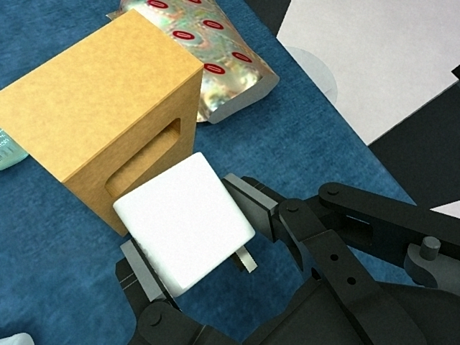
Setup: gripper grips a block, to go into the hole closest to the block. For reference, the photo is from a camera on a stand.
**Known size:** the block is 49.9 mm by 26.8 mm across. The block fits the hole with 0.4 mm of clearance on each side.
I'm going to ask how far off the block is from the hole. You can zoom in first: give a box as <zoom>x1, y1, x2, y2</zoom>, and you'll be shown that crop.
<zoom>10, 20, 290, 300</zoom>
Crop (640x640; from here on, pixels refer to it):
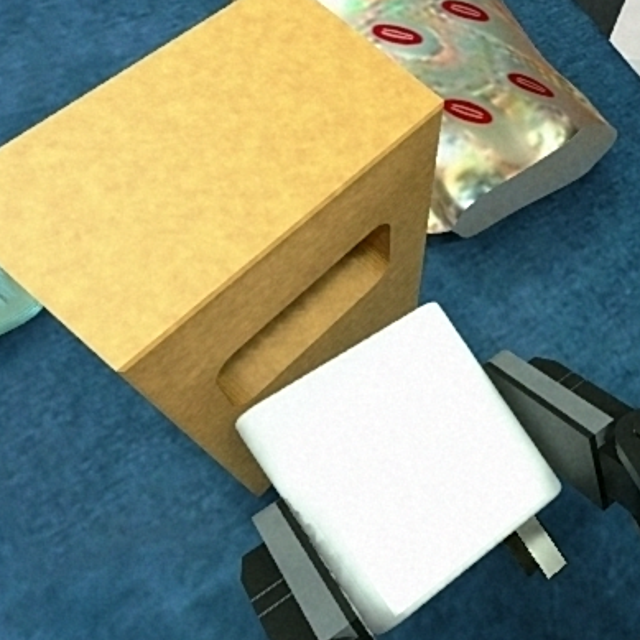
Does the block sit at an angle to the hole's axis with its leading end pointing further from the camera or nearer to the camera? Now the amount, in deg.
Nearer, 6°
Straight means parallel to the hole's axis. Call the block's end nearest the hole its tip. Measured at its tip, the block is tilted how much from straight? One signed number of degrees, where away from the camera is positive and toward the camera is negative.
-6°
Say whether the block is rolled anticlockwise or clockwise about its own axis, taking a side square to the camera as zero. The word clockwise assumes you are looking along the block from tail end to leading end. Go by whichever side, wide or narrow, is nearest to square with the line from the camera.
Clockwise
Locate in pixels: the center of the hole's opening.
[312, 315]
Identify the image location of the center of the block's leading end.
[338, 366]
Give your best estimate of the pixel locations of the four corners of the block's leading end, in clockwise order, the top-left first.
[230, 418], [440, 293], [419, 327], [240, 435]
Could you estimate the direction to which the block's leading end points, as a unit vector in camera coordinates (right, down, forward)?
[-0.57, -0.82, 0.04]
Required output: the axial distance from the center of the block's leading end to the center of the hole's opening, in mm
12 mm
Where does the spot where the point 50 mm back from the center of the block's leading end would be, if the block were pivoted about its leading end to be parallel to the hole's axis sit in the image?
[509, 513]
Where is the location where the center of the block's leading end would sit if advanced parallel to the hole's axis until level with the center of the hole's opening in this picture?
[300, 332]
